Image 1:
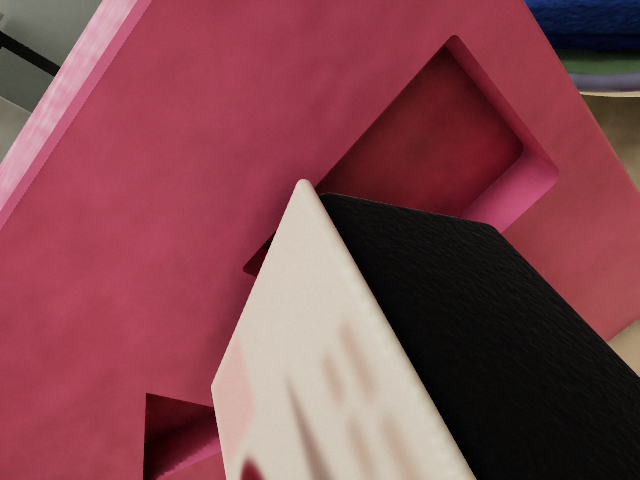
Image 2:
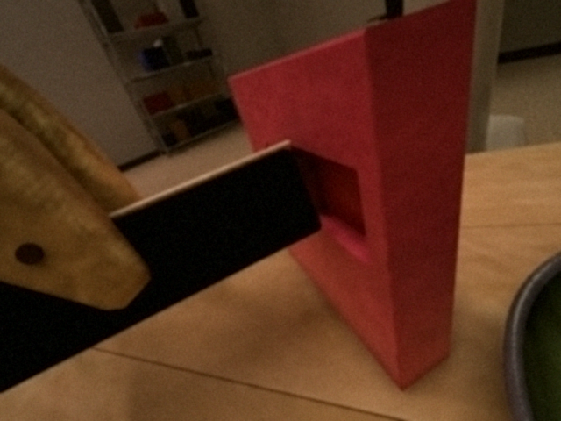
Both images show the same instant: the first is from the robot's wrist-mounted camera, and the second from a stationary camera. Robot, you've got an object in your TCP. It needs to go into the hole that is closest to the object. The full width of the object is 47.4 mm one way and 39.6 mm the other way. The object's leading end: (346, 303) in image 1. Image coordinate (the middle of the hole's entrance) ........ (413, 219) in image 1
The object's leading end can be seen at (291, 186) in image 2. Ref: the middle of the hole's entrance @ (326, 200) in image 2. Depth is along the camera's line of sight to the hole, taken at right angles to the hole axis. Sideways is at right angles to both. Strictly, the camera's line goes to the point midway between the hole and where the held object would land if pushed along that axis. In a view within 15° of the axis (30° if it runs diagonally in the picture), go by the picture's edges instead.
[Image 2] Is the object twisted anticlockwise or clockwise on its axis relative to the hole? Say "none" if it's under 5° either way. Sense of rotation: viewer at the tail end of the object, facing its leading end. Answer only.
anticlockwise

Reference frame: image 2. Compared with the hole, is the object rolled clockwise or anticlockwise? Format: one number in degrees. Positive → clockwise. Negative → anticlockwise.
-21

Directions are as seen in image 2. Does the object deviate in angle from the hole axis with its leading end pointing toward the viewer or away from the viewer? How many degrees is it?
toward, 1°

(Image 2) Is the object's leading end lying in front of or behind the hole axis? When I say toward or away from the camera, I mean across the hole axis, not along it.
behind

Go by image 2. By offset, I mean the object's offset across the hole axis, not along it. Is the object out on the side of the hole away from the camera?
Yes
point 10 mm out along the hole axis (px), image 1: (439, 251)
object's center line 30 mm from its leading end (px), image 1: (420, 455)
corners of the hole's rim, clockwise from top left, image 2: (289, 145), (356, 169), (371, 268), (309, 218)
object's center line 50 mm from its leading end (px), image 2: (195, 230)
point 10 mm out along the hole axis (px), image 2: (307, 210)
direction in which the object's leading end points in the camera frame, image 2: [0.89, -0.42, 0.20]
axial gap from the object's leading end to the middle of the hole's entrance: 7.4 mm
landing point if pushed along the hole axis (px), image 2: (304, 180)
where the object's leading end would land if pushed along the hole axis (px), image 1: (332, 277)

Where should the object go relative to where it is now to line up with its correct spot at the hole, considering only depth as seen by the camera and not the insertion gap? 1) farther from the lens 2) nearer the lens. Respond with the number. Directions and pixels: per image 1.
2

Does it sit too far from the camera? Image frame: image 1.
Yes.

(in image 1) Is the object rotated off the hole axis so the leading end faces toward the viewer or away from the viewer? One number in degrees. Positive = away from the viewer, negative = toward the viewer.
-1
